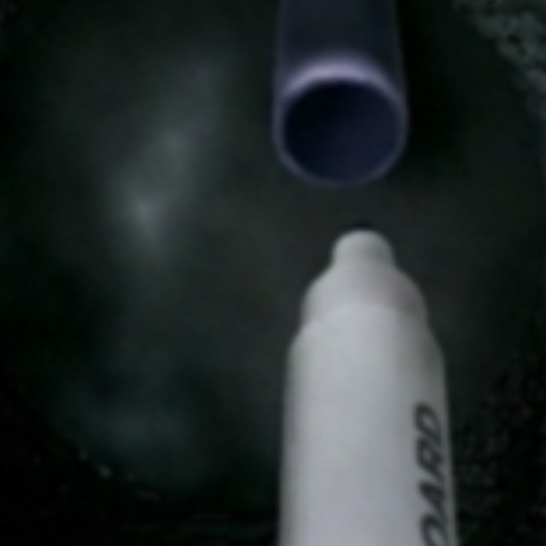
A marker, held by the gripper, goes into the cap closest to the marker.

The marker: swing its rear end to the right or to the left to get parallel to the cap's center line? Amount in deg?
1° right
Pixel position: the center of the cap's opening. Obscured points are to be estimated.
(340, 132)
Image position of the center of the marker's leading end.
(361, 226)
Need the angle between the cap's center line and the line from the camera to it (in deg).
32
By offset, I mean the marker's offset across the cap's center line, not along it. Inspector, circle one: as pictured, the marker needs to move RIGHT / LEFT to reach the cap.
Left
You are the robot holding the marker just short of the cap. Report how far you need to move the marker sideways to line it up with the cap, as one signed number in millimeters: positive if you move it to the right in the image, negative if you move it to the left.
-2.0 mm
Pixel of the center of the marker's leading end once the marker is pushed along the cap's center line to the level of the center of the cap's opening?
(357, 144)
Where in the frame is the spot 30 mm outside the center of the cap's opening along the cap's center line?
(345, 283)
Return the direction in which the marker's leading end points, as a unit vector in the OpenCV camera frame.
[0.05, -0.56, 0.82]
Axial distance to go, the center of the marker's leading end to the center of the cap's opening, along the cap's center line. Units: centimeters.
1.69 cm
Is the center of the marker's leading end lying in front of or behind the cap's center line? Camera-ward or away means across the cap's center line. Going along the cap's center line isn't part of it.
behind
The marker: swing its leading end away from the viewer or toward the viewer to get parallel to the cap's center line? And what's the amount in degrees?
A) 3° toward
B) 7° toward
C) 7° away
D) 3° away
A
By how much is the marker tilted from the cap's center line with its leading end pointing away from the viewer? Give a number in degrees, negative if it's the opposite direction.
3
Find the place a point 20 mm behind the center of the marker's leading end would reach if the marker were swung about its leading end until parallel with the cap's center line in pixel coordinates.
(366, 338)
